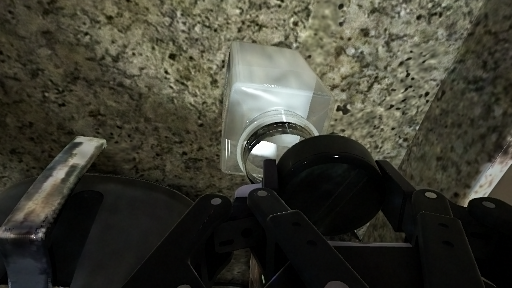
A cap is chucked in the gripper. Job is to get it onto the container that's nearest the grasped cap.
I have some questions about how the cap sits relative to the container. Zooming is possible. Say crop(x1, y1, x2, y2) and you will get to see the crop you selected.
crop(170, 10, 400, 240)
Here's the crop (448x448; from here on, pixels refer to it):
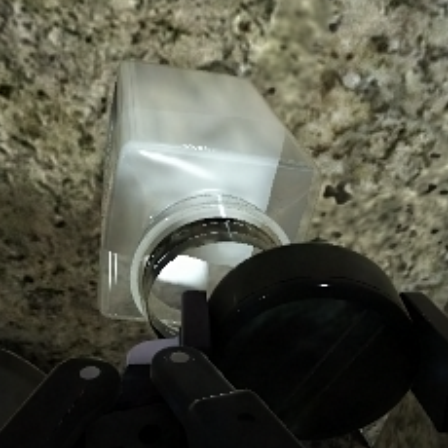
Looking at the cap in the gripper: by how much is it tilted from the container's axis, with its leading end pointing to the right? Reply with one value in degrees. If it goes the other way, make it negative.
7
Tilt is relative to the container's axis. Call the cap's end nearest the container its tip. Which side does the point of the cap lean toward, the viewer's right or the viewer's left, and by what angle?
The viewer's right, 7°
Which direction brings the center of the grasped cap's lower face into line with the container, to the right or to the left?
left
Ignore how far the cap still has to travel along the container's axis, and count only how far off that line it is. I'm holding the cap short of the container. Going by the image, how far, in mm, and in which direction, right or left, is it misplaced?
20.3 mm, right
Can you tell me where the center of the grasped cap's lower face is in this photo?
(299, 323)
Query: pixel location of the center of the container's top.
(220, 305)
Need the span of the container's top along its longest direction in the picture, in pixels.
156 px
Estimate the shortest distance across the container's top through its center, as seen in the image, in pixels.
124 px
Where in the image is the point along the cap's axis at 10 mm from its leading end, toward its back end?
(305, 347)
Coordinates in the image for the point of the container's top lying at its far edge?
(241, 360)
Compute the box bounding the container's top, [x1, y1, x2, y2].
[142, 237, 297, 364]
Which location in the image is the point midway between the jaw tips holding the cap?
(297, 315)
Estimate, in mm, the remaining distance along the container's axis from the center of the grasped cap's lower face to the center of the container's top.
18.1 mm
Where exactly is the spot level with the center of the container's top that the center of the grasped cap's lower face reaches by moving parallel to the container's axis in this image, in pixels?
(283, 287)
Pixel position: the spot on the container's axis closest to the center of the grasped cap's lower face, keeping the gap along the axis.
(230, 342)
